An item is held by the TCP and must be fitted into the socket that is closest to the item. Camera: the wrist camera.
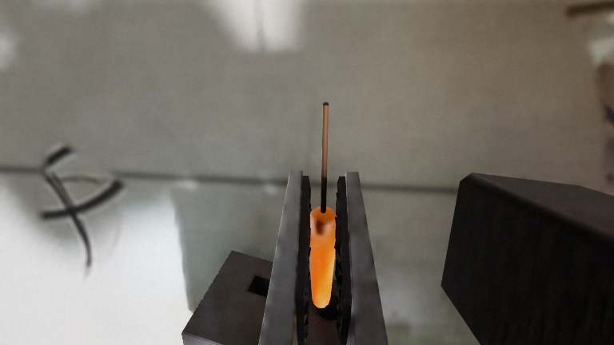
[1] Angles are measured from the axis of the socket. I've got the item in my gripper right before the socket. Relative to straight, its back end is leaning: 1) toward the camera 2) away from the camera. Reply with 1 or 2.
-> 2
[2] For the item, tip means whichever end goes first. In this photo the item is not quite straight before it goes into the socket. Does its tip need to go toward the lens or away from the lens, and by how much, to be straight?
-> Away from the lens, 2°
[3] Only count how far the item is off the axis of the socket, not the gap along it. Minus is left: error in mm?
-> -3.9 mm
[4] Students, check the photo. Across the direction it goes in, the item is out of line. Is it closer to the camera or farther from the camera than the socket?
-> Closer
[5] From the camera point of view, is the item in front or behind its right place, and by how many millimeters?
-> In front, 0.8 mm
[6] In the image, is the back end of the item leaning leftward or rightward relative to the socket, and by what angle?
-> Leftward, 4°
